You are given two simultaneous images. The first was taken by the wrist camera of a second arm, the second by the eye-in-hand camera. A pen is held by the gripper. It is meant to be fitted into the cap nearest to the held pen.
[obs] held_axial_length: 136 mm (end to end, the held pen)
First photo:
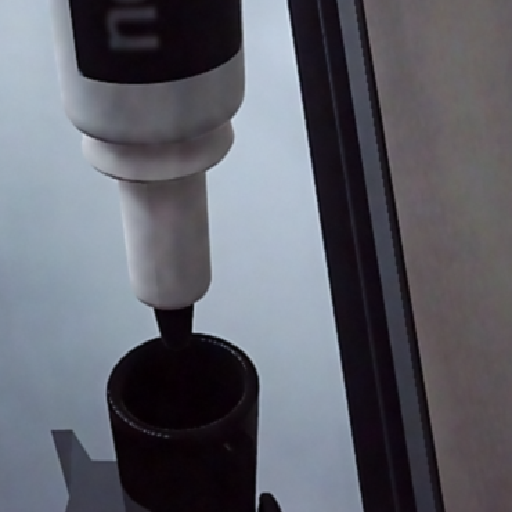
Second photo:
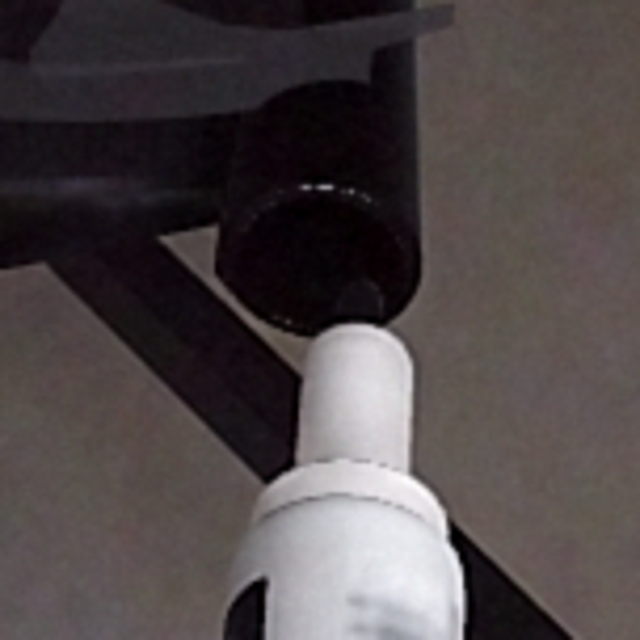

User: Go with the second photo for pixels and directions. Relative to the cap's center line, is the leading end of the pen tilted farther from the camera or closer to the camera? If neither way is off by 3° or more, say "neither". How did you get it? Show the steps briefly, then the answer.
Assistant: If it were straight, the pen would be seen about 43° from end-on
It's seen about 42° from end-on
Its tail end leans 43 - 42 = 1° closer to the camera, so its leading end points farther from the camera
=> neither
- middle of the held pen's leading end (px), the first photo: [177, 348]
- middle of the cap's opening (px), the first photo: [182, 381]
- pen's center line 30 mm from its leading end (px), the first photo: [151, 63]
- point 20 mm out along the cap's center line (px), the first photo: [172, 202]
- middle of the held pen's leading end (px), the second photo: [361, 285]
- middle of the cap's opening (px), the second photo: [320, 266]
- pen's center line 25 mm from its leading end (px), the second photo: [348, 554]
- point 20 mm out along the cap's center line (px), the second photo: [307, 481]
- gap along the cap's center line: 1.6 mm
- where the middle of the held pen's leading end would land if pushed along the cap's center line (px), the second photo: [362, 269]
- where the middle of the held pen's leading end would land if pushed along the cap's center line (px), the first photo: [178, 360]
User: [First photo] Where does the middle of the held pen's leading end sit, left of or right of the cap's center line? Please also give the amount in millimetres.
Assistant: left, 0.3 mm
